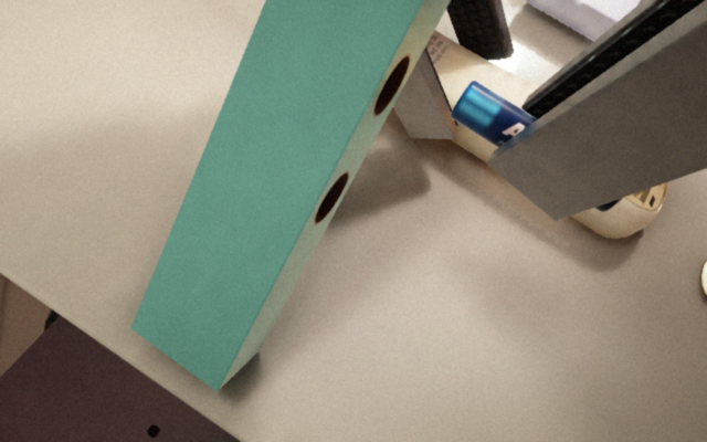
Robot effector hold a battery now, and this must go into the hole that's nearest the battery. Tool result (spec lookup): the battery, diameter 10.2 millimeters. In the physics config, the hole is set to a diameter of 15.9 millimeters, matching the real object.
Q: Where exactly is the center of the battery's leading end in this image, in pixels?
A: (460, 97)
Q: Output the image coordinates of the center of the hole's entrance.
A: (392, 86)
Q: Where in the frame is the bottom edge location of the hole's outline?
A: (376, 115)
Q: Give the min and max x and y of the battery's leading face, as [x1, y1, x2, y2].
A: [448, 79, 472, 116]
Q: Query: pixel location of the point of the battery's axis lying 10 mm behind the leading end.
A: (495, 119)
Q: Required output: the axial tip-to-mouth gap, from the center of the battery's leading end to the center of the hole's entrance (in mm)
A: 16
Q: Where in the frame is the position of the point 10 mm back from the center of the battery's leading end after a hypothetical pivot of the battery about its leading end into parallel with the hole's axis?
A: (496, 118)
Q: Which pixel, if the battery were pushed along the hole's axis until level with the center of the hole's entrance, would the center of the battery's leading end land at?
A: (405, 66)
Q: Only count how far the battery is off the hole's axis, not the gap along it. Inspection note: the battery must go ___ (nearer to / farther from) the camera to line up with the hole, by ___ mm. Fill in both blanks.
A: Nearer to, 2 mm
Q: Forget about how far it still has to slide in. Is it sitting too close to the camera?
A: No
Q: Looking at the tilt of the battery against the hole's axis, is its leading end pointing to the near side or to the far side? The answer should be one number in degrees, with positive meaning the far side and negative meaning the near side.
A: -2
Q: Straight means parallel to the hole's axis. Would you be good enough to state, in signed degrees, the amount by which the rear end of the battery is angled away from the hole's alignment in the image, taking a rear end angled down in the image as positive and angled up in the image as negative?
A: +2°
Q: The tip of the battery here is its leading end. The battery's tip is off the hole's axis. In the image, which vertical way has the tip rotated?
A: Up
